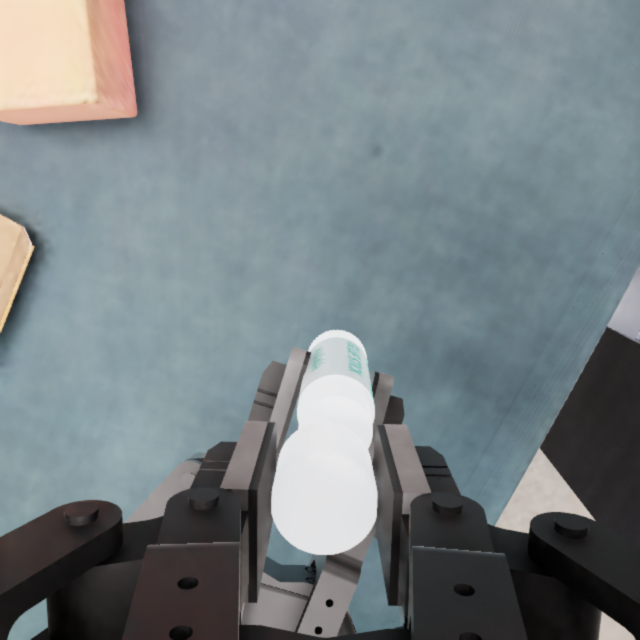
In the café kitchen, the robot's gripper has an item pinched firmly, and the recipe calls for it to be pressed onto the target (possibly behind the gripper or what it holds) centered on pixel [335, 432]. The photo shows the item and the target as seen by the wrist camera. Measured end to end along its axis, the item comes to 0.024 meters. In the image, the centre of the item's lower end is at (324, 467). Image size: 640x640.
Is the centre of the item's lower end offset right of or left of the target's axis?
Left

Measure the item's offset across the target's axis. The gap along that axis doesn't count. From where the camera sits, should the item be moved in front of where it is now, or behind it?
in front

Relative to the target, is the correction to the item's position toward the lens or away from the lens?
Toward the lens

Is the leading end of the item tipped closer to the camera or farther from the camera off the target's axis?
Farther

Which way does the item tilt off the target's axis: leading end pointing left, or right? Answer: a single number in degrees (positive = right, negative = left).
-1

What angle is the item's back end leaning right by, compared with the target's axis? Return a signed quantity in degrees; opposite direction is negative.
1

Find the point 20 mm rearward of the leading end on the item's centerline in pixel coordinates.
(324, 498)

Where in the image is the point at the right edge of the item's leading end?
(371, 468)

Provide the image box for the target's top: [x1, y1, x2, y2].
[297, 396, 372, 467]

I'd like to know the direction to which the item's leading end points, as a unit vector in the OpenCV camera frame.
[0.01, -0.13, 0.99]

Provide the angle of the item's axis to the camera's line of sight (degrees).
19°

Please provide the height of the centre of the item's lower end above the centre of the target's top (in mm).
14.7 mm

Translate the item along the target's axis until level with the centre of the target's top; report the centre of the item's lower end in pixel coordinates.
(325, 445)

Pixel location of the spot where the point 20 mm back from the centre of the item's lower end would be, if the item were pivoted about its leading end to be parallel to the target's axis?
(322, 503)

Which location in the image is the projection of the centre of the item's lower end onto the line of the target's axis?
(335, 453)

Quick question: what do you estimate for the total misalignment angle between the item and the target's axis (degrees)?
4°
